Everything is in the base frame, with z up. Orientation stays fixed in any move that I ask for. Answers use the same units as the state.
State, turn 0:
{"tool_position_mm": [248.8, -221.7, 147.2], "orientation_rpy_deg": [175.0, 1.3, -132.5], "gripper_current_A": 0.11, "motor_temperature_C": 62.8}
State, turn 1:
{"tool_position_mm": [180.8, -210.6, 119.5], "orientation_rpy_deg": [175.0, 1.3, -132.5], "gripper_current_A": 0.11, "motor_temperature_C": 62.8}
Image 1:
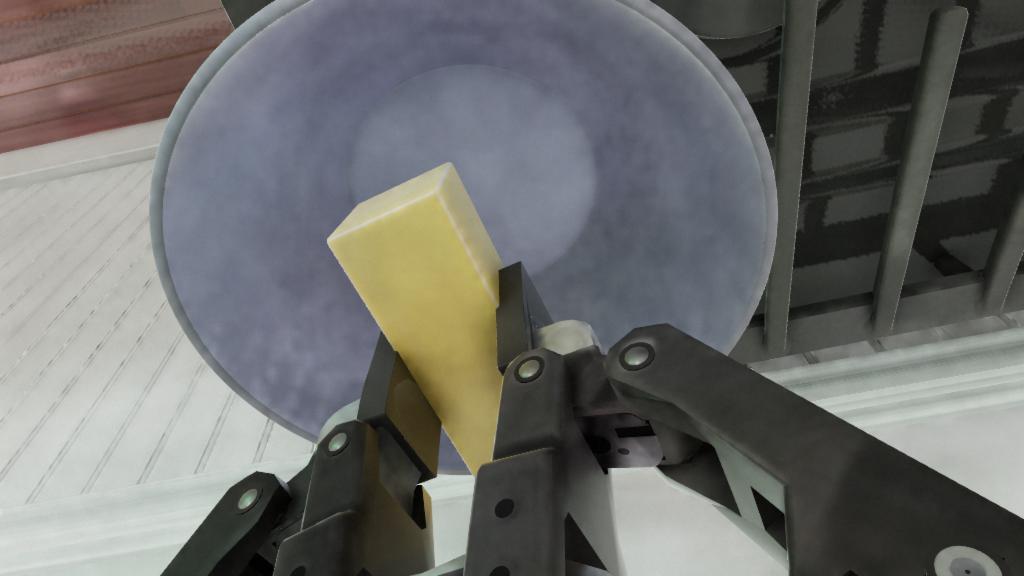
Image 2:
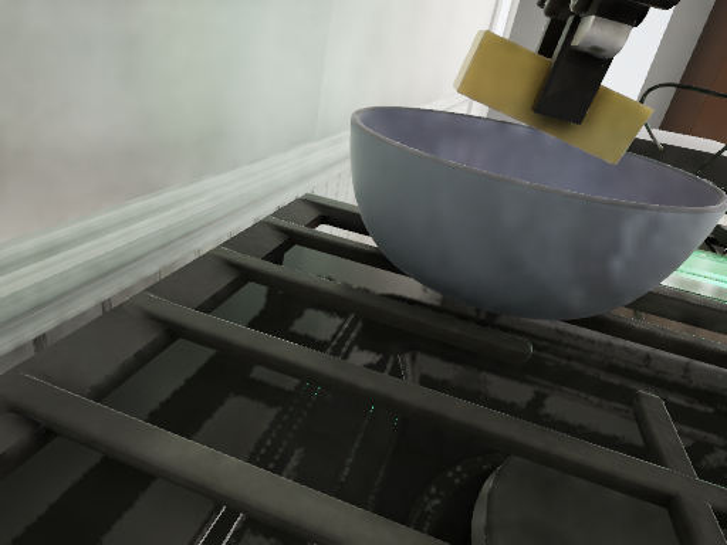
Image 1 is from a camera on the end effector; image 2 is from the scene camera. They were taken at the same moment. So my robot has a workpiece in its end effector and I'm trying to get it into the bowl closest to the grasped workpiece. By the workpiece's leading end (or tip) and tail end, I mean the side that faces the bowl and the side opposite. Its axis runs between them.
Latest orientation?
[175.0, 1.3, -132.5]
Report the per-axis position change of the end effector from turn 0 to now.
[-68.0, 11.1, -27.7]
